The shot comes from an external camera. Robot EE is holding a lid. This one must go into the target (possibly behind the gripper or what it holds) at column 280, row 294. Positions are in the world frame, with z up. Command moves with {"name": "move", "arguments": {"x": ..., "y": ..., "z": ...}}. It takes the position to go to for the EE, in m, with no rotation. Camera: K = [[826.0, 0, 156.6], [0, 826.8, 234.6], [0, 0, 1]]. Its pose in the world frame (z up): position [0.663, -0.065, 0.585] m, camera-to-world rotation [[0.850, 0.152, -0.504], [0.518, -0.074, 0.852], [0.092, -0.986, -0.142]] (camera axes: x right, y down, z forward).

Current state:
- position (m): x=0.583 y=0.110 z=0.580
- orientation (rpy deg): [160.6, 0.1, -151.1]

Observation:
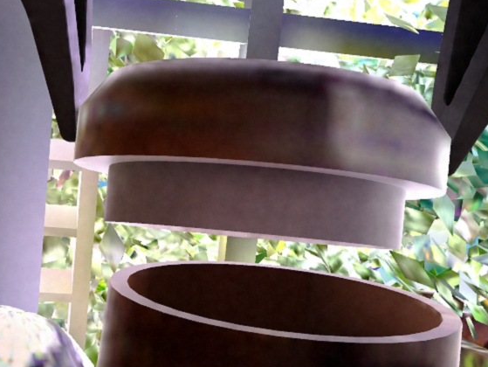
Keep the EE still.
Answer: {"name": "move", "arguments": {"x": 0.583, "y": 0.110, "z": 0.580}}
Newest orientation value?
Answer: [160.6, 0.1, -151.1]
